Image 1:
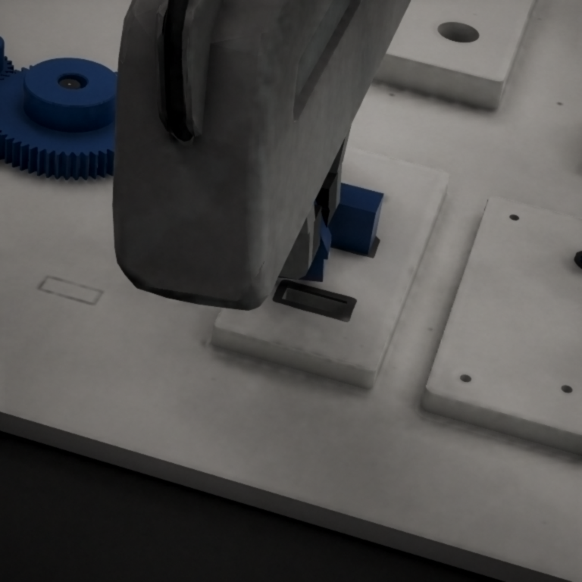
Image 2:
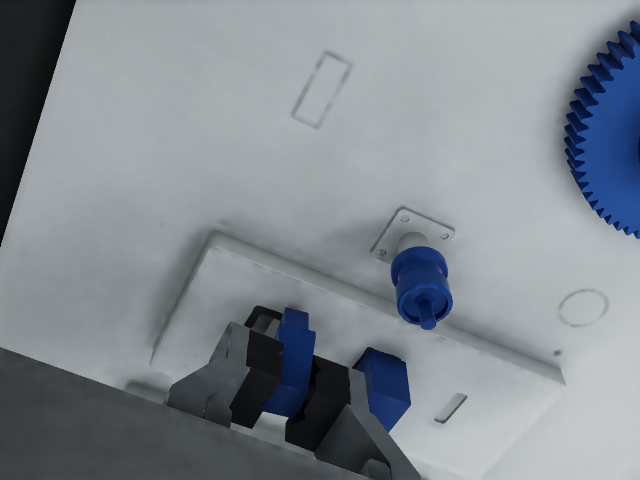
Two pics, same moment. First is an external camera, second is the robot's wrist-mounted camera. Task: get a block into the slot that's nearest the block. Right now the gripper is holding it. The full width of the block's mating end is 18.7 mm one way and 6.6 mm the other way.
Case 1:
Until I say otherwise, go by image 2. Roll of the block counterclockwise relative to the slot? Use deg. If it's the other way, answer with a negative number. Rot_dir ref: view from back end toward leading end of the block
9
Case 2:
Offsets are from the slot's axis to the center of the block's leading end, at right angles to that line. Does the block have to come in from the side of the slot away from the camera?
No
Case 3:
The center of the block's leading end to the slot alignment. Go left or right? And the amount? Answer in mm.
Left, 8 mm
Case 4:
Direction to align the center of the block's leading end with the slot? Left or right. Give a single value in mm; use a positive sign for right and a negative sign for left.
-8
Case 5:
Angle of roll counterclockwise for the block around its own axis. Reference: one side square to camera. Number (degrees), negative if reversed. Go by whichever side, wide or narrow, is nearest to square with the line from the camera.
-15
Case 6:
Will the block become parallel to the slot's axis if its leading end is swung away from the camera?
No
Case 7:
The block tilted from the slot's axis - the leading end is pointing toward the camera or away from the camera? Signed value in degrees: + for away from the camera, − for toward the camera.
6
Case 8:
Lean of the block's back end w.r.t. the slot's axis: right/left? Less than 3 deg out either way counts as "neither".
neither
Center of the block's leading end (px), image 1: (293, 272)
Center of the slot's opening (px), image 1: (314, 300)
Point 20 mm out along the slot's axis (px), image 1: (323, 247)
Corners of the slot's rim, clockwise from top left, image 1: (287, 284), (348, 301), (341, 315), (280, 298)
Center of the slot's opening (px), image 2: (258, 340)
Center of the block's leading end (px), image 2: (287, 336)
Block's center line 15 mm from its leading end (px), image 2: (285, 370)
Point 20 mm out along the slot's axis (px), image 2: (253, 392)
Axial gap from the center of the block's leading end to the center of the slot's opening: 4 mm
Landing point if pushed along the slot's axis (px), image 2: (288, 326)
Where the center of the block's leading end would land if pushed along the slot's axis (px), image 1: (292, 283)
